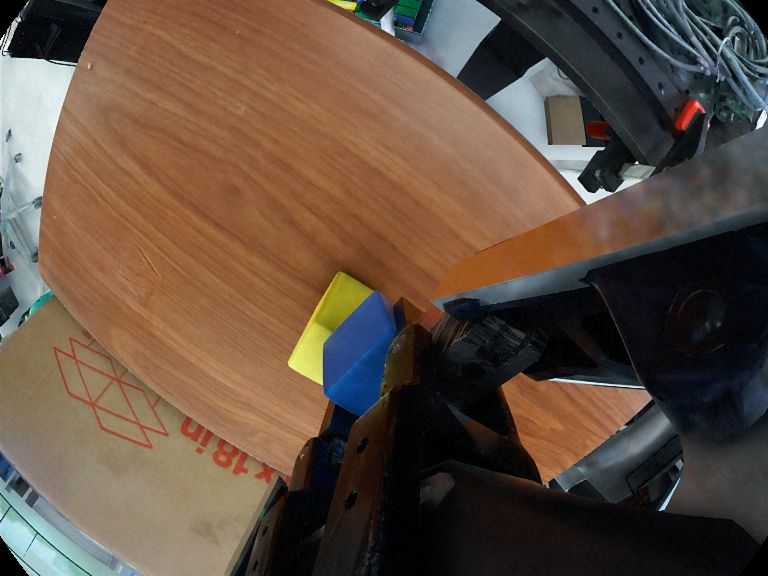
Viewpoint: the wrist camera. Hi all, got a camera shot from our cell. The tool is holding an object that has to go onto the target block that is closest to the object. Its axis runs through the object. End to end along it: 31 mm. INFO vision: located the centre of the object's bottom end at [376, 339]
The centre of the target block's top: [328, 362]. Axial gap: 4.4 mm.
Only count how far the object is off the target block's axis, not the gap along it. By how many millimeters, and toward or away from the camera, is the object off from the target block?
20.4 mm toward the camera.

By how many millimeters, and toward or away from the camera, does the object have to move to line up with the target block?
20.4 mm away from the camera.

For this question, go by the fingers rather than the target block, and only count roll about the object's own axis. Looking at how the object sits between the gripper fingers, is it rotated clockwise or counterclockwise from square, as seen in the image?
Clockwise

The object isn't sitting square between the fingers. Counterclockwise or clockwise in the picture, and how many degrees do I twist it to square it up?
Counterclockwise, 7.8°

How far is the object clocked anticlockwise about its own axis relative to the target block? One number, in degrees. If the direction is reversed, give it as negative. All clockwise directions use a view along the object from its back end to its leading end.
-12.6

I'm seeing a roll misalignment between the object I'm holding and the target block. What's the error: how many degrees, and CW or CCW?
12.6° CW

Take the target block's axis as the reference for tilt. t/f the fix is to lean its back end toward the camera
false

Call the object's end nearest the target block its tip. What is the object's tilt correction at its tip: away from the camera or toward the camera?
The tip needs 5.2° toward the camera.

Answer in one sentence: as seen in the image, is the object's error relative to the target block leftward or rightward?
Its error is rightward.

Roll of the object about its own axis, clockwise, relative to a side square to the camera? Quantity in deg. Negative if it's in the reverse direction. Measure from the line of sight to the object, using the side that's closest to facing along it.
-31.8
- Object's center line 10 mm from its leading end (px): [380, 353]
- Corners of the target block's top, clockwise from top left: [312, 320], [374, 355], [341, 397], [285, 366]
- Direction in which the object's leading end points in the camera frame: [-0.17, -0.36, 0.92]
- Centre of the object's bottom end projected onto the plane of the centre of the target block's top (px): [377, 333]
